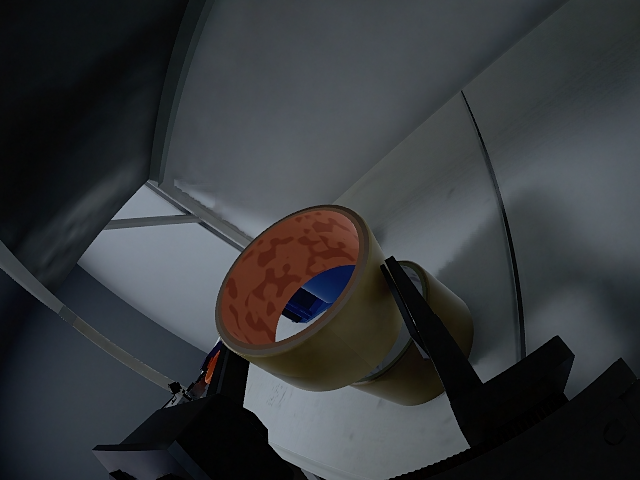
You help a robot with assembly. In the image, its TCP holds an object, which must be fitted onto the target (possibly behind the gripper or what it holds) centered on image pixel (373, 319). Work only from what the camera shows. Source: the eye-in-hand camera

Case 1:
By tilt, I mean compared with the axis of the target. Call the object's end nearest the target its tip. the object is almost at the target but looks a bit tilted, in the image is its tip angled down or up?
its tip is angled down.
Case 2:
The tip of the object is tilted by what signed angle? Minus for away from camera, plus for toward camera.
-24°
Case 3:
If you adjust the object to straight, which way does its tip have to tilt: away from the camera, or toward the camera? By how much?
Toward the camera, 24 degrees
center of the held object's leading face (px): (330, 318)
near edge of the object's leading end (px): (384, 360)
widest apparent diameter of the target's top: 141 px
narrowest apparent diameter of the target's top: 79 px
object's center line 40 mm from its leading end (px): (290, 277)
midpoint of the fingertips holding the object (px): (307, 317)
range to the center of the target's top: 17.2 cm
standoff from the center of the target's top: 25 mm
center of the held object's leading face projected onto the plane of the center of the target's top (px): (362, 336)
